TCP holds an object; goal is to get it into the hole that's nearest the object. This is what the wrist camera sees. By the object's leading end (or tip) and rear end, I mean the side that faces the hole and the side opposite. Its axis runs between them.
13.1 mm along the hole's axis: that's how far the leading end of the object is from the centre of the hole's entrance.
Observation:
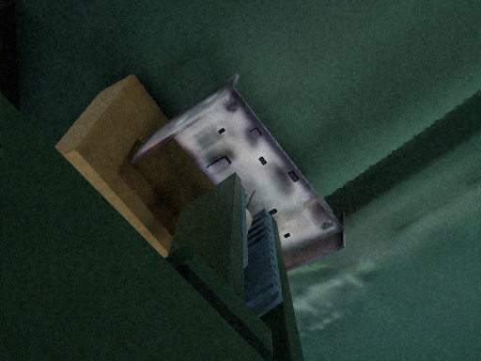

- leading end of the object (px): (200, 212)
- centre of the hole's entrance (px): (181, 218)
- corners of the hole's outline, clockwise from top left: (137, 137), (231, 254), (221, 292), (116, 172)
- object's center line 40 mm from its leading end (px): (284, 166)
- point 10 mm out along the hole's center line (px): (200, 211)
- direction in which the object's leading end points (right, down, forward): [-0.78, 0.44, 0.45]
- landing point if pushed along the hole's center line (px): (174, 221)
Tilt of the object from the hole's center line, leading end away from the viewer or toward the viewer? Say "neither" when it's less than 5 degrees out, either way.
neither
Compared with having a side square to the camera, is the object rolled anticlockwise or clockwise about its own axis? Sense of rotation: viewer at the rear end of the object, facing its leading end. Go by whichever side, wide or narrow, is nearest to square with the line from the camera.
anticlockwise
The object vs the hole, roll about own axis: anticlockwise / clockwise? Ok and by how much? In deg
clockwise, 3.9 degrees
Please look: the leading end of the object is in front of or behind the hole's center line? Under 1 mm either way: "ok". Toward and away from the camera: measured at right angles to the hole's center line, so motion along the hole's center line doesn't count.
in front
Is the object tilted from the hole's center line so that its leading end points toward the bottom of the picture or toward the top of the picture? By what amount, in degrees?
down, 8.4 degrees
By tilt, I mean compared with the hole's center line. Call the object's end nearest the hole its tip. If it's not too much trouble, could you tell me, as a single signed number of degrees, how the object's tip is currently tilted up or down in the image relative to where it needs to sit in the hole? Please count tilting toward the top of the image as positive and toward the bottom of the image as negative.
-8.4°
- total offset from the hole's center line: 5.1 mm
